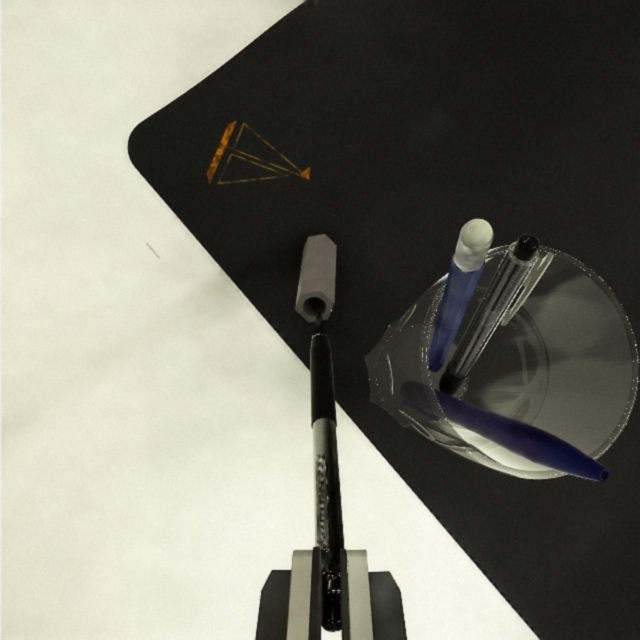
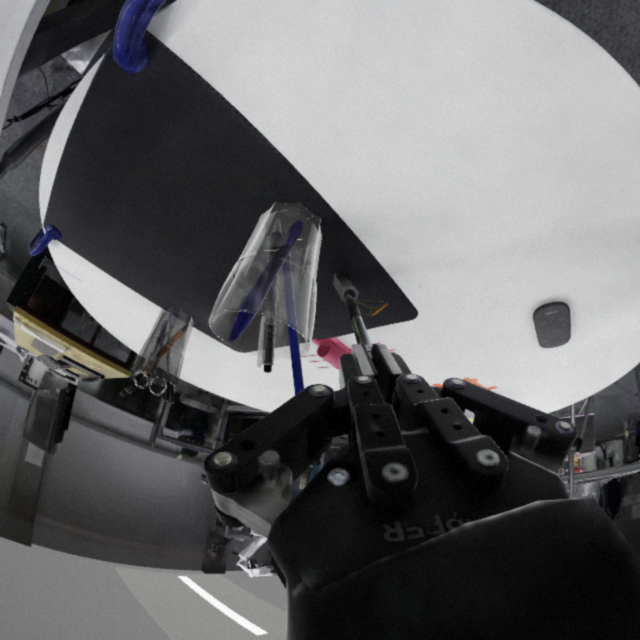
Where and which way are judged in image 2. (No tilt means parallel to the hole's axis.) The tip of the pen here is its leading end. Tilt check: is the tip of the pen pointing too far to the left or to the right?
right
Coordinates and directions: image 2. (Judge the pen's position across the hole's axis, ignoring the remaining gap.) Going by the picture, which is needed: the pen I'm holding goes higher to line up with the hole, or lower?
lower
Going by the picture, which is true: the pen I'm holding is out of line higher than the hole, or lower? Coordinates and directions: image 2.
higher
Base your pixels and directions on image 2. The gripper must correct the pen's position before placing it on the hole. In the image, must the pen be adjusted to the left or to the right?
To the right
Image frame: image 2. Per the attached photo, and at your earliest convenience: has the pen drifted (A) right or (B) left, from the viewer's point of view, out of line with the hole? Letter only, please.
B
